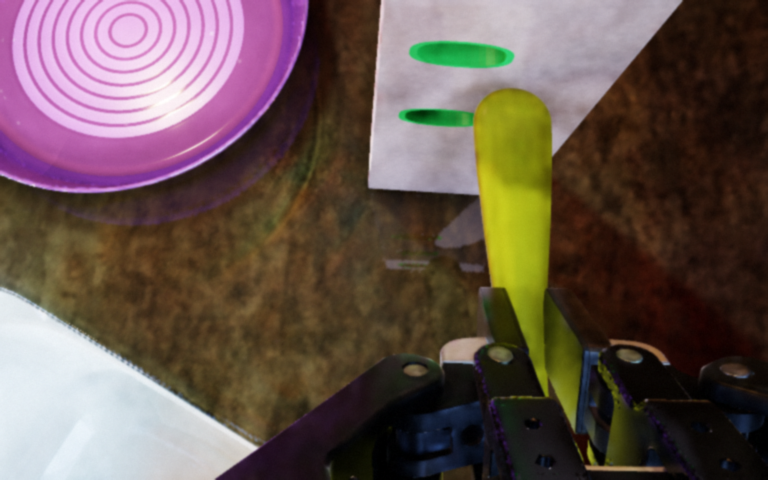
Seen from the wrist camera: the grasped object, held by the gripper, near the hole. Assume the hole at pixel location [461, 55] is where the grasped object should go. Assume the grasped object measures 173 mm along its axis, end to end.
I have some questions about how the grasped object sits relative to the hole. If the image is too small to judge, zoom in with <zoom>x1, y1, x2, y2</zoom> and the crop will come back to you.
<zoom>300, 0, 680, 380</zoom>
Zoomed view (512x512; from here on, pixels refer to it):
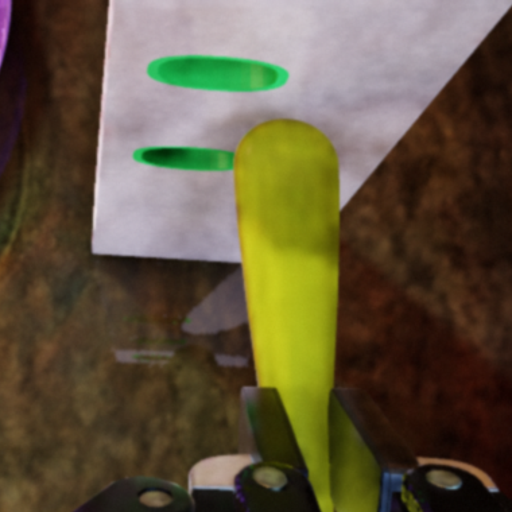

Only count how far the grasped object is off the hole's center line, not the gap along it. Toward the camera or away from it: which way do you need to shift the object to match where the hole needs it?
Toward

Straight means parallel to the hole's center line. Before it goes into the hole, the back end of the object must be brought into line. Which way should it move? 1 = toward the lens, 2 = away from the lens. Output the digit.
1

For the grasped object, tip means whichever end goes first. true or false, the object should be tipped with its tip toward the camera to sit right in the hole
false

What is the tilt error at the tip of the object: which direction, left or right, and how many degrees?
Left, 1.9°

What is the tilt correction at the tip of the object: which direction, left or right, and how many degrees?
Right, 1.9°

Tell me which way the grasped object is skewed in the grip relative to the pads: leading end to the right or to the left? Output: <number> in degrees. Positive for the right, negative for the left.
-0.5

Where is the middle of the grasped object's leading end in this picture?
[283, 119]

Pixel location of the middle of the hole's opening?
[217, 74]

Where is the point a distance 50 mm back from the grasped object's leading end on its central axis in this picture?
[292, 345]

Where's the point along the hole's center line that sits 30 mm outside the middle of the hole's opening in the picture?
[215, 207]

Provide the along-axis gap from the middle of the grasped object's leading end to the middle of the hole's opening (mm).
4 mm

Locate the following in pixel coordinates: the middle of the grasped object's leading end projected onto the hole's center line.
[217, 91]

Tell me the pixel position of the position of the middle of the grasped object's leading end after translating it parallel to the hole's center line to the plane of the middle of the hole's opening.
[283, 103]
